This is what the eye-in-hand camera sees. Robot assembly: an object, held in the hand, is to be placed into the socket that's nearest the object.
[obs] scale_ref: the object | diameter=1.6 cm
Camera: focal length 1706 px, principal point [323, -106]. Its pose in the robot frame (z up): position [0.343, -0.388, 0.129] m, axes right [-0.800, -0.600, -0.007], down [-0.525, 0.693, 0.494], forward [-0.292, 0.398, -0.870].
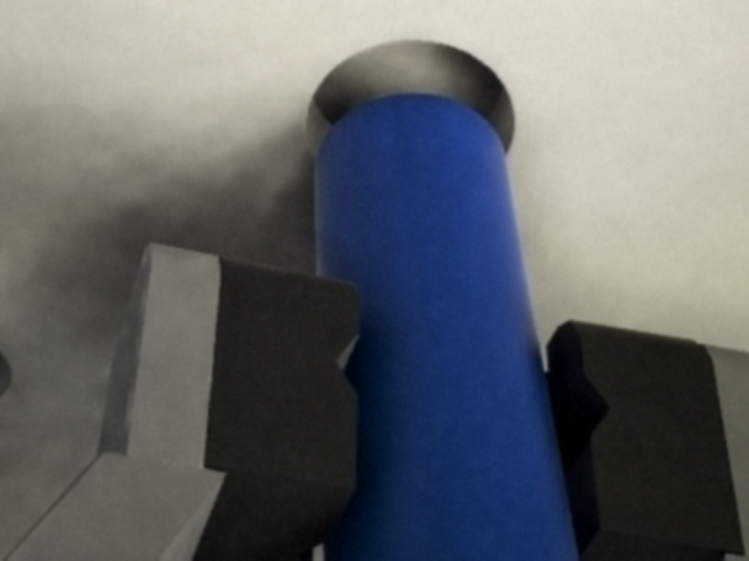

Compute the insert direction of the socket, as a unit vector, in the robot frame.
[0.00, 0.00, -1.00]
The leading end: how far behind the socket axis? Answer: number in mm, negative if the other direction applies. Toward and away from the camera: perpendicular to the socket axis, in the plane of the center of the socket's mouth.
3.0
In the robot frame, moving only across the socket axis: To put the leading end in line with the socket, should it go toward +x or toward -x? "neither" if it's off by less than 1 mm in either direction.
+x
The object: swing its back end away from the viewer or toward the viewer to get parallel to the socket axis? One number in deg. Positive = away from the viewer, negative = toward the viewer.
0
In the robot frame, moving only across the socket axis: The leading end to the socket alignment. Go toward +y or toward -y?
-y
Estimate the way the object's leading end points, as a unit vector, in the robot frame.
[0.02, 0.02, -1.00]
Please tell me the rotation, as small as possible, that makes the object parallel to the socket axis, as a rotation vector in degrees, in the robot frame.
[-1, 1, 0]
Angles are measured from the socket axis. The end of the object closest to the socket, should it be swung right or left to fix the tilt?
It should be swung right.
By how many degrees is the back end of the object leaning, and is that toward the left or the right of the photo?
2°, toward the right.
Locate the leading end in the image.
[409, 167]
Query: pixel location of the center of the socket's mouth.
[410, 127]
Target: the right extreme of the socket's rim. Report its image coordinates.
[513, 121]
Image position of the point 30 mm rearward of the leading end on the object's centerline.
[438, 442]
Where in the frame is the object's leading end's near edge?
[405, 89]
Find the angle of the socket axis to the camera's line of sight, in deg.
37 degrees
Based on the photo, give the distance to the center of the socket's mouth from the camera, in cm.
14.4 cm
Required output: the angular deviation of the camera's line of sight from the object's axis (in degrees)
39 degrees
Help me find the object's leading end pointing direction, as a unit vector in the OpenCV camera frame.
[-0.02, -0.49, 0.87]
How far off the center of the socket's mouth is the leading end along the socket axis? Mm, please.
1.6 mm
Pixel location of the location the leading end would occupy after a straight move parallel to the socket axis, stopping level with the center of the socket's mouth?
[409, 155]
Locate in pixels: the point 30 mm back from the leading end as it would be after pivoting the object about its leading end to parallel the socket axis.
[426, 444]
